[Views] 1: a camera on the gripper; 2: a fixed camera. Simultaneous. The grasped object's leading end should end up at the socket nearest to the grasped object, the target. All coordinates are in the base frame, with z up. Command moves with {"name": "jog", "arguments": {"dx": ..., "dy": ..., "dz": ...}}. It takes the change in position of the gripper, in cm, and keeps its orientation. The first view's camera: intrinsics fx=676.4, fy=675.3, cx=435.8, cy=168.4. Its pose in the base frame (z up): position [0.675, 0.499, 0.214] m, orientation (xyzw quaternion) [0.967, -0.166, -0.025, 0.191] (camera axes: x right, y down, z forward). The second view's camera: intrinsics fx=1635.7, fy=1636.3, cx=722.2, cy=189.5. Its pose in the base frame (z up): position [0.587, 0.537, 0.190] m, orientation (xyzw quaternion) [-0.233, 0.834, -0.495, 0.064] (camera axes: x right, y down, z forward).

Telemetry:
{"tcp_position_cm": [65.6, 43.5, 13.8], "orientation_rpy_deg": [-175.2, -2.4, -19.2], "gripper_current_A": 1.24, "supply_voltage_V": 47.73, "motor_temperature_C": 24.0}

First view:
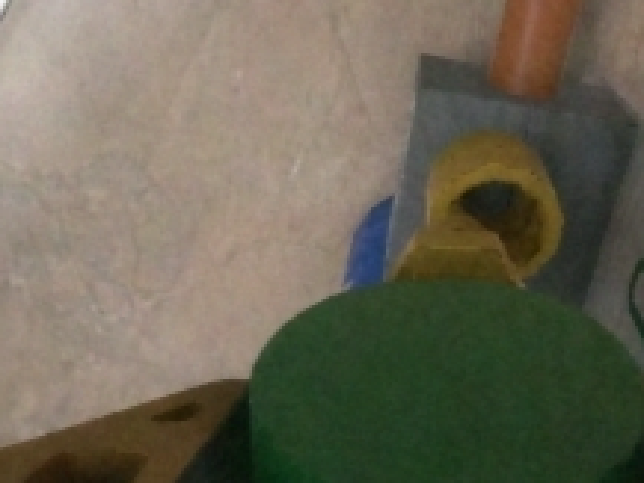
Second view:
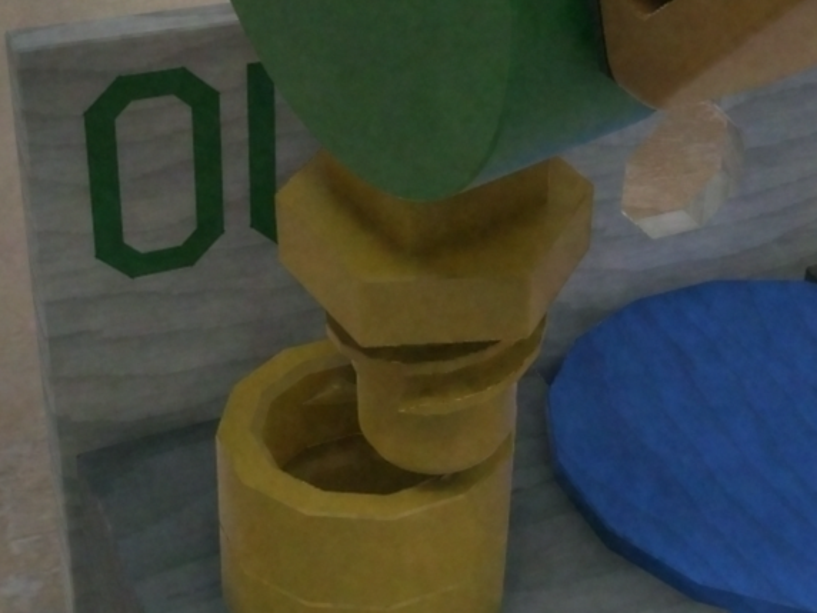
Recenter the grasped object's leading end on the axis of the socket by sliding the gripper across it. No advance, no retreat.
{"name": "jog", "arguments": {"dx": 0.9, "dy": -0.1, "dz": 0.0}}
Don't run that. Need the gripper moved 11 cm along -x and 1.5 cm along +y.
{"name": "jog", "arguments": {"dx": -11.0, "dy": 1.5, "dz": 0.0}}
